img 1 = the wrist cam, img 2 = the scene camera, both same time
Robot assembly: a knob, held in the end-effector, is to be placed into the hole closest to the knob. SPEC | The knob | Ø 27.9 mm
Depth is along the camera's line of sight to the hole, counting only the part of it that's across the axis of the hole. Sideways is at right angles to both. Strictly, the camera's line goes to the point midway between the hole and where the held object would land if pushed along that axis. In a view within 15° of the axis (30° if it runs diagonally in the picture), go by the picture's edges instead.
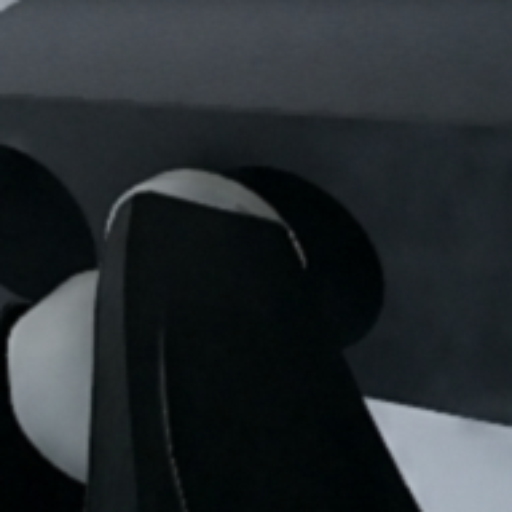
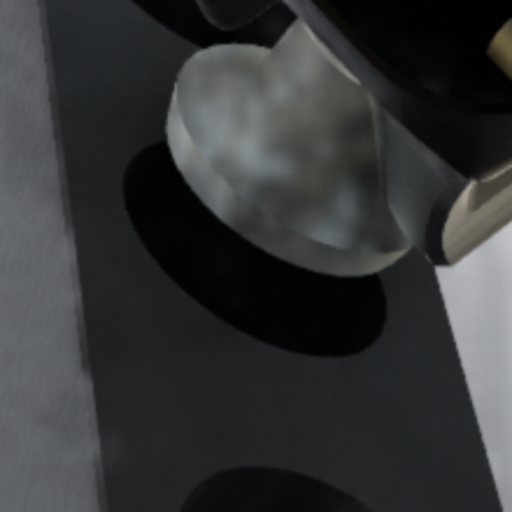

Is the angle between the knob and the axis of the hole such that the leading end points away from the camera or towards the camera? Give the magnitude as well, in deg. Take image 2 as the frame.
3.1 degrees away
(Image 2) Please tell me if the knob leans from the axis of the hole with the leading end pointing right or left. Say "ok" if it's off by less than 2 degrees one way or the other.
ok
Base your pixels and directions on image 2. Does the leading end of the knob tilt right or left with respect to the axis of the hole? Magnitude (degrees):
1.0 degrees right
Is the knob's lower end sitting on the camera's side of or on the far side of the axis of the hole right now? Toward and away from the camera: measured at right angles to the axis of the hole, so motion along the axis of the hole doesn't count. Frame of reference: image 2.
far side
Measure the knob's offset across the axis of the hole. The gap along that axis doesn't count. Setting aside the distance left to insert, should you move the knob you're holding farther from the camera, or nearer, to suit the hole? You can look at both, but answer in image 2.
Nearer
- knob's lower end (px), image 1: (214, 254)
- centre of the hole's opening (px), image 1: (280, 262)
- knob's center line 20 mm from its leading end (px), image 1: (138, 353)
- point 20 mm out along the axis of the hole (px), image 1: (204, 355)
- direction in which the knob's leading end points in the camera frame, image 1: [0.47, -0.51, 0.72]
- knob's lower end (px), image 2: (288, 176)
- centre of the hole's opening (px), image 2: (257, 245)
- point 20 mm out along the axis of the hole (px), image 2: (371, 82)
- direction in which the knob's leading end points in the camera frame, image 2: [-0.43, 0.59, 0.69]
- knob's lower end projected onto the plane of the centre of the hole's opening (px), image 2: (269, 204)
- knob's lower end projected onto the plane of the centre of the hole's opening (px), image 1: (227, 240)
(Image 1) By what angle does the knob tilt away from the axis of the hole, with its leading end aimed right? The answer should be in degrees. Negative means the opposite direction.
-3.2
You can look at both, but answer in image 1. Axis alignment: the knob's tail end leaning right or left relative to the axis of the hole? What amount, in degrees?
3.2 degrees right
